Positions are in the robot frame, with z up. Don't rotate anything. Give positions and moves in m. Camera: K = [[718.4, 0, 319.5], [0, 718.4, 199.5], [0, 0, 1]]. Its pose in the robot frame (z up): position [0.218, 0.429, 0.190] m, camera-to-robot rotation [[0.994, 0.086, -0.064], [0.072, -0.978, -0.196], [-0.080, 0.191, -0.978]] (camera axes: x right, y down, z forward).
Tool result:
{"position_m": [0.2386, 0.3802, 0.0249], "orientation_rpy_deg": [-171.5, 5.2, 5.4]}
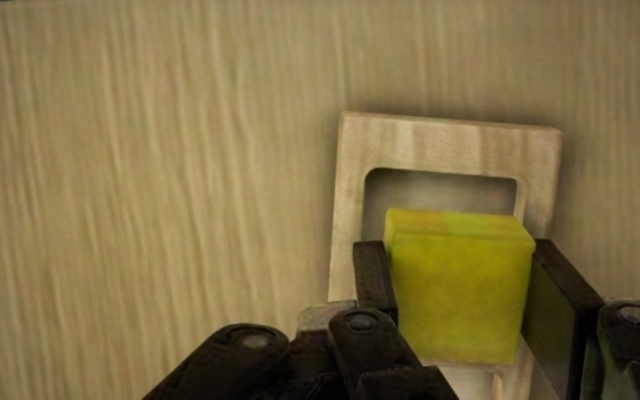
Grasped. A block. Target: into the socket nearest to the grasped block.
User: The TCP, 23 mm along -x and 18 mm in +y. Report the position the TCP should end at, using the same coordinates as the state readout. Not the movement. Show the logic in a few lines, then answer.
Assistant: Now at [0.2386, 0.3802, 0.0249]
Move by [-0.0230, 0.0180, 0.0000]
x: 0.2386 - 0.0230 = 0.2156
y: 0.3802 + 0.0180 = 0.3982
z: 0.0249 + 0.0000 = 0.0249
Answer: [0.2156, 0.3982, 0.0249]
